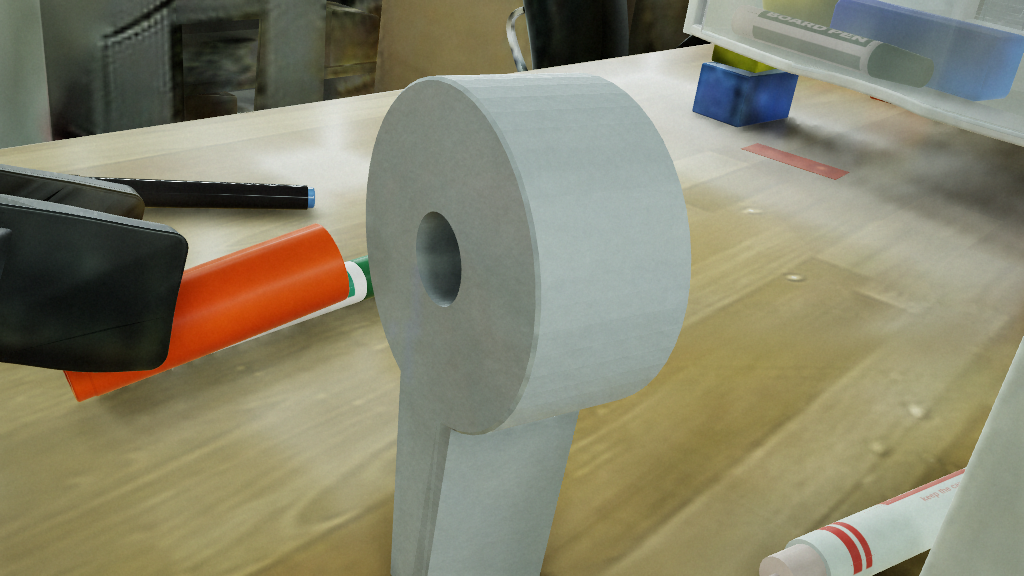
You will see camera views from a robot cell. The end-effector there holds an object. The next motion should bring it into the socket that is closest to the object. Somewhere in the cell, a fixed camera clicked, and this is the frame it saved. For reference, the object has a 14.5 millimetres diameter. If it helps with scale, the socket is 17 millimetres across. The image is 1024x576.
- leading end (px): x=330, y=261
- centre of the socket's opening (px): x=437, y=259
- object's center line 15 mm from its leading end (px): x=250, y=291
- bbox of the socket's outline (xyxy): [416, 211, 461, 306]
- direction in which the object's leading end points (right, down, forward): [0.82, -0.36, 0.45]
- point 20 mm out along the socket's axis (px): x=331, y=274
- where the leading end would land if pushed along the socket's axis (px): x=413, y=250
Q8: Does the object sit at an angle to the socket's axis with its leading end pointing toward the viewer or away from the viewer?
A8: toward
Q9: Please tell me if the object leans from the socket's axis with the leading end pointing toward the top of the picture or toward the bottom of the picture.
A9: up
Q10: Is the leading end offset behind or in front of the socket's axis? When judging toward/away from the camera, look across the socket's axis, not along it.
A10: behind
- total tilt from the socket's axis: 13 deg
